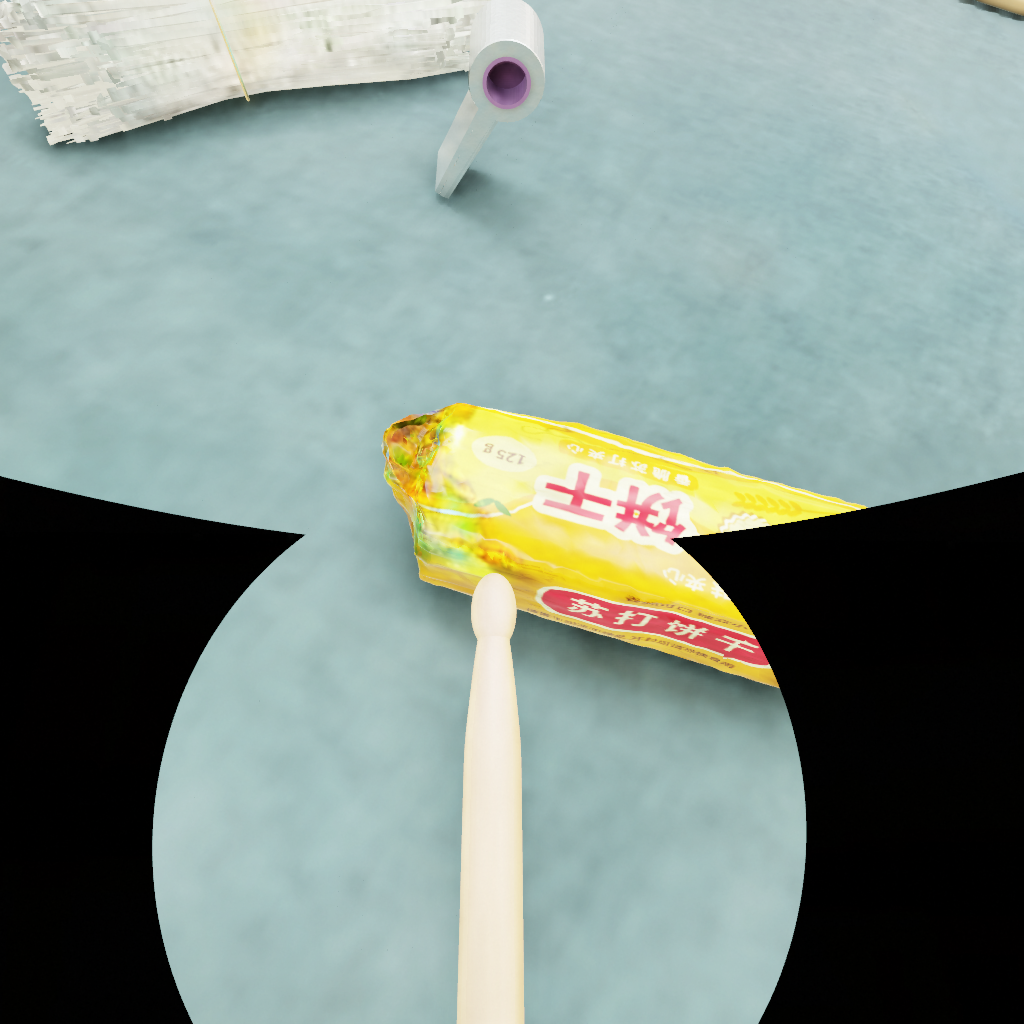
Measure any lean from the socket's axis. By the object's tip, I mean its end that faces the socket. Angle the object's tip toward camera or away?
toward
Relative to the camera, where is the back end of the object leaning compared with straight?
Toward the camera
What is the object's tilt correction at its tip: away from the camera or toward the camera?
The tip needs 2° toward the camera.
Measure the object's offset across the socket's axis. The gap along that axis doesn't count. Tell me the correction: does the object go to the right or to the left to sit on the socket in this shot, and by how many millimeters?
To the right, 2.8 millimeters
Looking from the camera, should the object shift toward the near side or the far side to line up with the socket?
Near side
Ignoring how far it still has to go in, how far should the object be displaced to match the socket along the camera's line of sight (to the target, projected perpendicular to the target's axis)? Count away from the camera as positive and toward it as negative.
-4.2 mm
